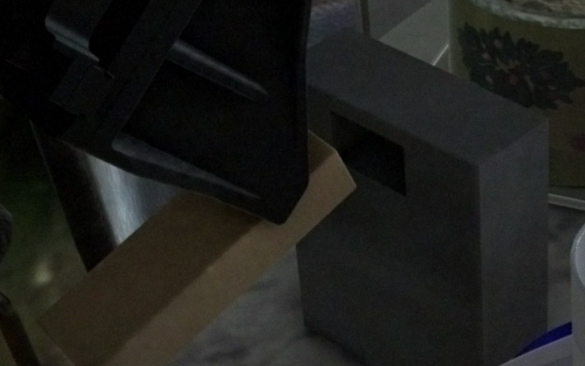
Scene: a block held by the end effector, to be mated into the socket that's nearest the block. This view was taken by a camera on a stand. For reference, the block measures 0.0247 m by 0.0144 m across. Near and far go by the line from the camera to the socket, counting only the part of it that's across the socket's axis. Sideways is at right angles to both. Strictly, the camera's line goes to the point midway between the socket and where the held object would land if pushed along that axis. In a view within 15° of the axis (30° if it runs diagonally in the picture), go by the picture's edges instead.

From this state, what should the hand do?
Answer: Tilt the block's rear end 10° toward the top of the picture and 21° toward the viewer, pivoting on its leading end. Shift the block 8.4 mm toward the bottom of the picture and 13.3 mm away from the viewer. Then slide it straight in.
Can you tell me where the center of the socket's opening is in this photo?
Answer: (367,153)
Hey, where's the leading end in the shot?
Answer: (315,145)
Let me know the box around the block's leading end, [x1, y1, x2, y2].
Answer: [274, 104, 357, 187]
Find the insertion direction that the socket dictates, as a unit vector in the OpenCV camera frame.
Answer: [0.70, -0.43, 0.56]
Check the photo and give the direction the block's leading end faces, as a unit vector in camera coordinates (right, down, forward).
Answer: [0.72, -0.65, 0.24]
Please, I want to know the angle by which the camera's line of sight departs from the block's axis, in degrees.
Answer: 78°
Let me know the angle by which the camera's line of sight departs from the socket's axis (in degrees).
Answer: 56°
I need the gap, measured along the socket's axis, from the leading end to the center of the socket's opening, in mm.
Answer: 20.4 mm
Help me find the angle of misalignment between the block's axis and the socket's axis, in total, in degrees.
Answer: 23°
